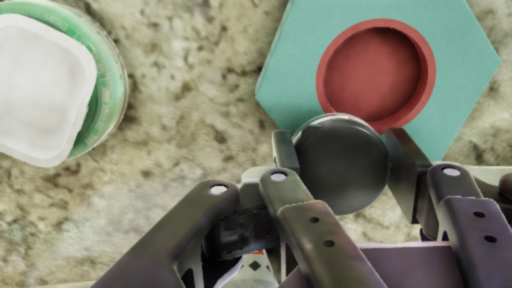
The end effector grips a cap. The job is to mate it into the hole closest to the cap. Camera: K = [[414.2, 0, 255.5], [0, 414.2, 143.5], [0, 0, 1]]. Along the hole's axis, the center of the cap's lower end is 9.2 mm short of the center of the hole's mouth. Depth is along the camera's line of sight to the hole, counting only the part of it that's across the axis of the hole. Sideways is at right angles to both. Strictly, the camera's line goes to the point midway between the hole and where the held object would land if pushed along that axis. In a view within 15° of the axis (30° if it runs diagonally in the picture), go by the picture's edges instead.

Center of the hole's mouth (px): x=375, y=80
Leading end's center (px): x=333, y=159
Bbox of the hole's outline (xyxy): [323, 26, 428, 128]
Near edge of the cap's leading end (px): x=308, y=120
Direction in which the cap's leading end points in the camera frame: [0.02, -0.29, 0.96]
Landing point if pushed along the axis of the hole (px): x=330, y=150
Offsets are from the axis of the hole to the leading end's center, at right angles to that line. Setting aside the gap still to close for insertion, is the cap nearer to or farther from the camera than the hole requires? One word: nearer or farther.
farther
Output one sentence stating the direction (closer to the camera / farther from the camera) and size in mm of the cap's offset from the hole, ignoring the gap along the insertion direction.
The cap is 17.4 mm farther from the camera.
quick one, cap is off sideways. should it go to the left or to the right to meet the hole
to the right
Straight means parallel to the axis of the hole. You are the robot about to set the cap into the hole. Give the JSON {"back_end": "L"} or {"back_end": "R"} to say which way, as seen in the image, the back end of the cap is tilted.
{"back_end": "R"}
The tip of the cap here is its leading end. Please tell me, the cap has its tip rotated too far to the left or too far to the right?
Too far to the left.
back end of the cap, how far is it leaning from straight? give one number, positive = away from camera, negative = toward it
-4°
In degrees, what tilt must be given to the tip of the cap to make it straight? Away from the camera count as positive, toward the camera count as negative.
-4°
